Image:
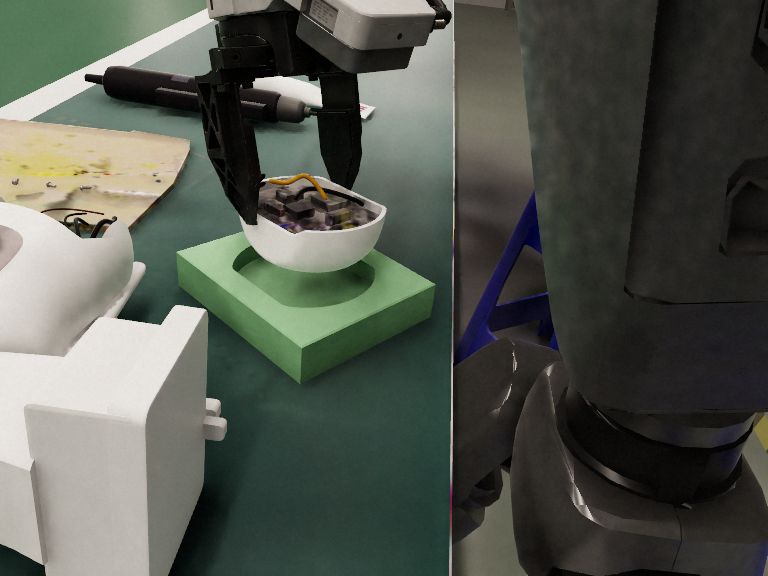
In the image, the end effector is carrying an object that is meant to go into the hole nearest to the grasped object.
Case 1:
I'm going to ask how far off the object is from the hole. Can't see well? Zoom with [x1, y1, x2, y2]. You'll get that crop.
[190, 90, 480, 380]
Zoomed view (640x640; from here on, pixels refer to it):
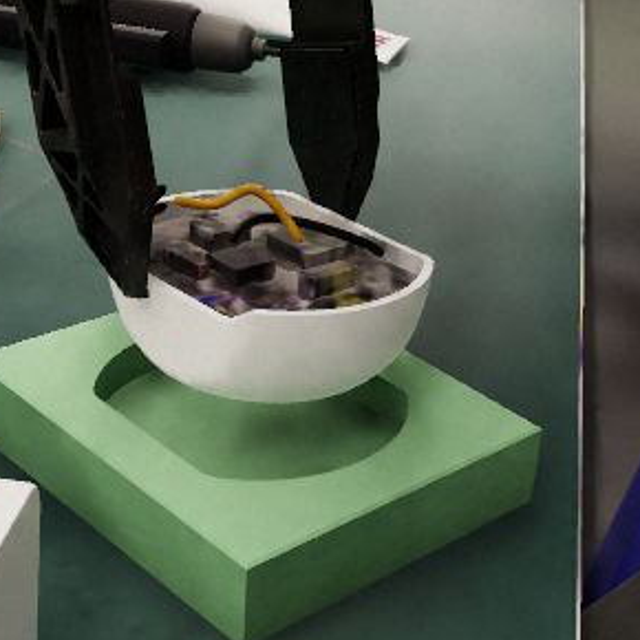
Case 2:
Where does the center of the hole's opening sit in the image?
(253, 393)
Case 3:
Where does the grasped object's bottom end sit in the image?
(265, 349)
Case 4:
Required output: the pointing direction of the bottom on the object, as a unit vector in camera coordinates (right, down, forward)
[-0.10, 0.87, 0.48]
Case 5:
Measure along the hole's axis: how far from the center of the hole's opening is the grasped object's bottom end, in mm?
11.2 mm
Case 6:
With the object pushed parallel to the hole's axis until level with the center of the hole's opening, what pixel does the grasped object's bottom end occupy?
(263, 386)
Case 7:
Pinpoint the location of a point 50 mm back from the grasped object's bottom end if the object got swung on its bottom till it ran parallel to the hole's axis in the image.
(273, 167)
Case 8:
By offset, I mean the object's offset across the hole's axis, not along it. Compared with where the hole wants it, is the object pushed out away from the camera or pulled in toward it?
Pushed out
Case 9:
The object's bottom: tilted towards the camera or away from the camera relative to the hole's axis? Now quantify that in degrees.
towards, 3 deg
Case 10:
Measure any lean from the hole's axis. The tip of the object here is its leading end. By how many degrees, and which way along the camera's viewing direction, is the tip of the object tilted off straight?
3° toward the camera
